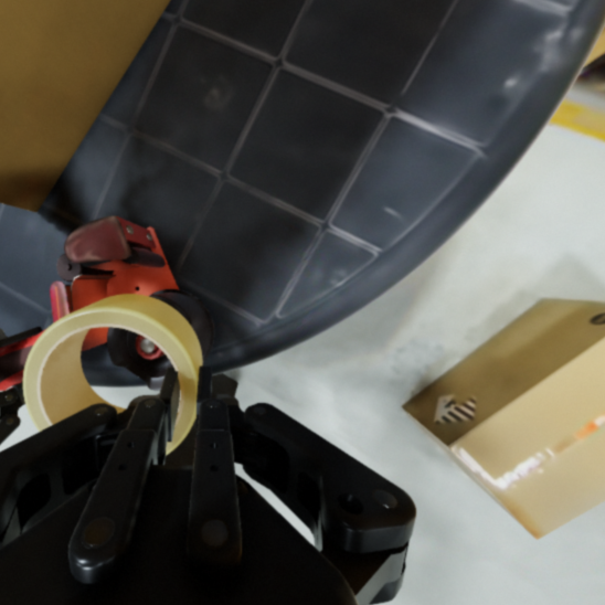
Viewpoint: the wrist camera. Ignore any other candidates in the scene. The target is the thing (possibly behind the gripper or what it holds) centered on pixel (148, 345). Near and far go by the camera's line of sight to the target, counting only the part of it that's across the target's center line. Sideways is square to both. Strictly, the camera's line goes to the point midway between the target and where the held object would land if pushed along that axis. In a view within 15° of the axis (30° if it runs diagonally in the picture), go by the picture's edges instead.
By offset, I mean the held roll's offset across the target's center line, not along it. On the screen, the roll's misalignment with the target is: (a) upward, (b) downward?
(b) downward

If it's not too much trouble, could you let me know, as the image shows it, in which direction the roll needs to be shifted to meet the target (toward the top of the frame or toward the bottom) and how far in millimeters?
Toward the top of the frame, 4.9 mm

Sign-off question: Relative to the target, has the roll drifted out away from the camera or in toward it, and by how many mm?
Out away from the camera, 10.9 mm

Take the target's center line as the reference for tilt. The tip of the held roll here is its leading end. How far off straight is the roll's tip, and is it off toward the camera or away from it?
6.8°, away from the camera

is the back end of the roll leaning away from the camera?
no

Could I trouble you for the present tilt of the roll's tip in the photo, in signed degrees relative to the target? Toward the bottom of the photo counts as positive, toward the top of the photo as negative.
-10.7°

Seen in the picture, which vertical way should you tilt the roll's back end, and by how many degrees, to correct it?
Up, 10.7°

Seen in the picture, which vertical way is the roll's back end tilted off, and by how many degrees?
Down, 10.7°
